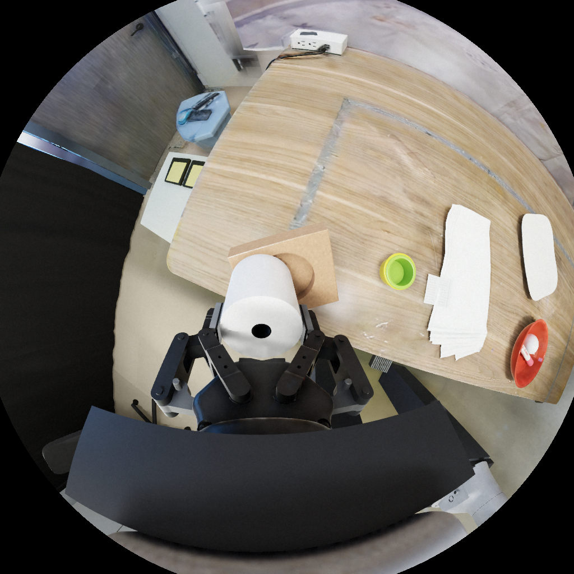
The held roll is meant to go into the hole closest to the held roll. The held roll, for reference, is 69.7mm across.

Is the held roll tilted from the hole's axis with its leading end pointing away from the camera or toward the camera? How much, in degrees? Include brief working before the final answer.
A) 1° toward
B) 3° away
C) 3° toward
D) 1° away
Leading end at x=261, y=282
50 mm back along its center line: x=261, y=308
If it were straight, that would be at x=261, y=311
The difference has a component of 2.3 px toward the camera
At about 0.81 px/mm, that's 2.3 / 0.81 = 2.8 mm
Its back end leans asin(2.8 / 50) = 3° that way, so its leading end points away from the camera
Final answer: B
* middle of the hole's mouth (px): x=285, y=280
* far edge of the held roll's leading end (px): x=264, y=306
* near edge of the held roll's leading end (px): x=258, y=254
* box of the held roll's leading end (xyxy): [230, 254, 291, 306]
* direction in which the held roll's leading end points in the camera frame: [-0.10, -0.52, 0.85]
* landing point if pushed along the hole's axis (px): x=261, y=280
